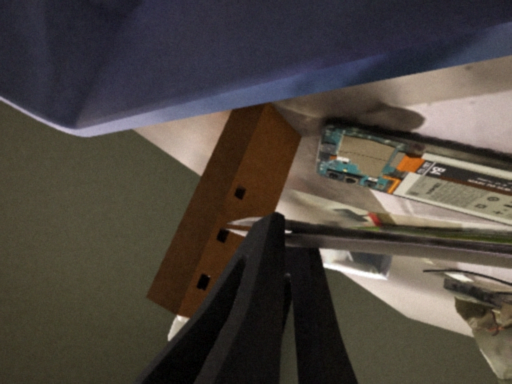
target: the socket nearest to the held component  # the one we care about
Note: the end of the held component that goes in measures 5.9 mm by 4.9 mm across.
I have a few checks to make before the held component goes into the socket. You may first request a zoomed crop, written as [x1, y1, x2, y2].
[200, 180, 300, 280]
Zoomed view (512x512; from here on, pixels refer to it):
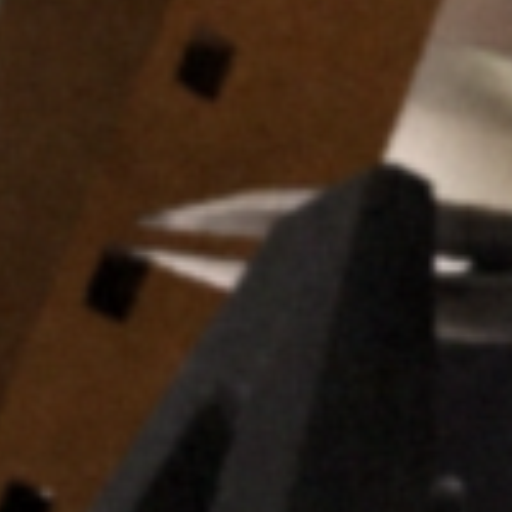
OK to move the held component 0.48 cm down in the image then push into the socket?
No. Swing the held component's back end 22.2 deg away from the camera, pivoting on its leading end. Then make that move, and guide it straight in.
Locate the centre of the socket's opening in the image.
(116, 281)
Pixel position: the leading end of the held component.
(130, 234)
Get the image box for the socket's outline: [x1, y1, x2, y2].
[81, 236, 151, 326]
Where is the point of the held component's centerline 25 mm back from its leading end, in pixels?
(216, 243)
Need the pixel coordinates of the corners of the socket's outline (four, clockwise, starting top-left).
(109, 236), (151, 260), (124, 326), (81, 303)
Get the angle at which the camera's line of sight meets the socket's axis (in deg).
39.1 deg
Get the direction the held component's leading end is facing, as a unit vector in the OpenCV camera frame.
[-0.38, 0.07, 0.92]
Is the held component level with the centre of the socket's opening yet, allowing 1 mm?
yes
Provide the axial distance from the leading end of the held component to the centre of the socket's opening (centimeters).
0.06 cm
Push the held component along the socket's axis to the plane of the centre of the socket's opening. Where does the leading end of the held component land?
(126, 234)
